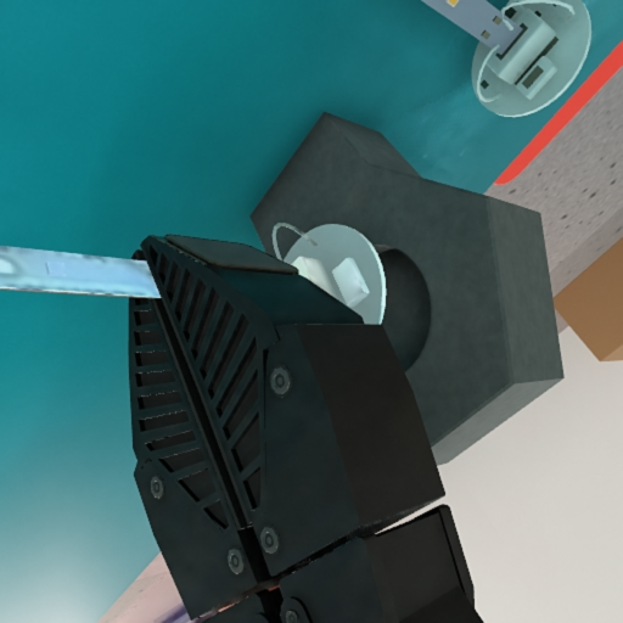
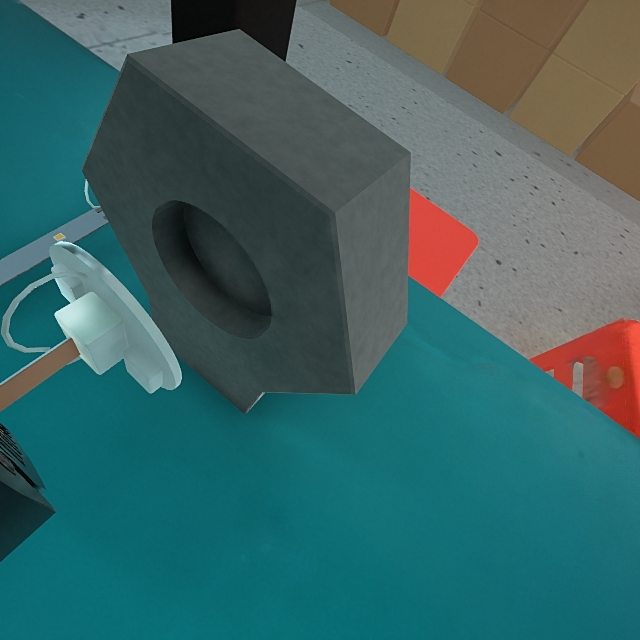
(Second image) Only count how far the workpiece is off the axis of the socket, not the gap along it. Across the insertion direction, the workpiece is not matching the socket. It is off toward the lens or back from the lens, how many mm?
Back from the lens, 2.8 mm.

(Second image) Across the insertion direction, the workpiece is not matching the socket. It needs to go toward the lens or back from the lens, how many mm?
Toward the lens, 2.8 mm.

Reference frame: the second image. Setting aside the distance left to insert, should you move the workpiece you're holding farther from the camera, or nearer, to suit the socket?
Nearer

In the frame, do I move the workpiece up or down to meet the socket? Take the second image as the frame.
down

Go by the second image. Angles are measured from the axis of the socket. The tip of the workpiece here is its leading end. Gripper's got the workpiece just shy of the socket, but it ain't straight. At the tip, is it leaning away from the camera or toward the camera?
Toward

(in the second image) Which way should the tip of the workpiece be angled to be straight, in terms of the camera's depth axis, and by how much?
Away from the camera, 2.8°
